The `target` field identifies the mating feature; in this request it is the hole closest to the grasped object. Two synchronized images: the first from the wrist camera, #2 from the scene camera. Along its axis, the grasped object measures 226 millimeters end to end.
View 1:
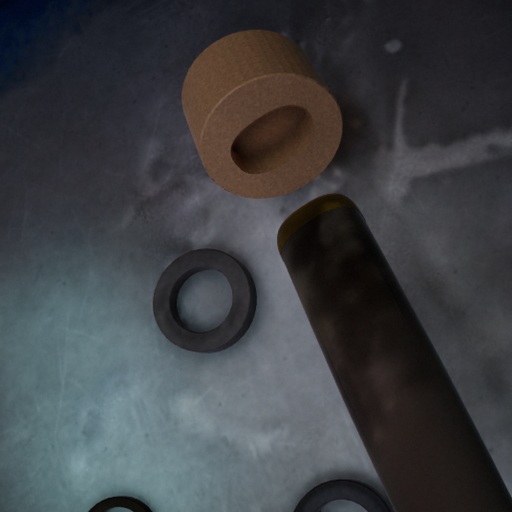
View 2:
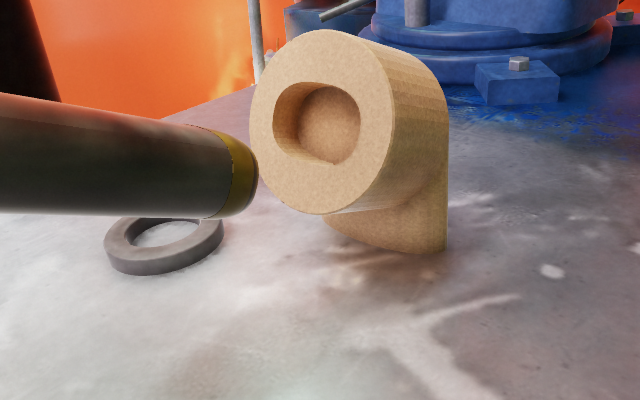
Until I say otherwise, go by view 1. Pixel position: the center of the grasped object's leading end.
[315, 222]
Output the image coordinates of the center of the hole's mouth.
[273, 140]
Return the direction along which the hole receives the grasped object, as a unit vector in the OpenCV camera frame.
[-0.34, -0.64, 0.69]
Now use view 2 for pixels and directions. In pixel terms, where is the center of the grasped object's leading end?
[221, 174]
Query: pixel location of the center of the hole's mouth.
[313, 123]
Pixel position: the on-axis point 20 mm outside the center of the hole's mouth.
[265, 118]
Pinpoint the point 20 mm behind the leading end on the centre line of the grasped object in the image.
[155, 167]
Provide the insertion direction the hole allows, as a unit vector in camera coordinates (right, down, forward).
[0.61, -0.05, 0.79]
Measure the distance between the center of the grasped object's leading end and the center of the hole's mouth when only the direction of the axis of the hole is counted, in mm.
31 mm
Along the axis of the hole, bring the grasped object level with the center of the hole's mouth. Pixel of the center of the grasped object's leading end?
[300, 172]
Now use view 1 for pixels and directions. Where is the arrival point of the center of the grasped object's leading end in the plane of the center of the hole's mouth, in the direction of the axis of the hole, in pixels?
[288, 169]
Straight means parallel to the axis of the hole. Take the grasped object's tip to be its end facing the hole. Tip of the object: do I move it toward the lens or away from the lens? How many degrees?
Toward the lens, 5.3°
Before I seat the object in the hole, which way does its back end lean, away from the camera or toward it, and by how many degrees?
Toward the camera, by 5.3 degrees.
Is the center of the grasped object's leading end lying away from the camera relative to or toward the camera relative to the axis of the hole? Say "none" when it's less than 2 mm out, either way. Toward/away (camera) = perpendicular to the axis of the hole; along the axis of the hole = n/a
Away
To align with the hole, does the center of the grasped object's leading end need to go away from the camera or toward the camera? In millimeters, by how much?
Toward, 15 mm
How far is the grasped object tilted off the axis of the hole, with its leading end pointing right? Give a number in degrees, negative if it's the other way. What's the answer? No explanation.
0.1
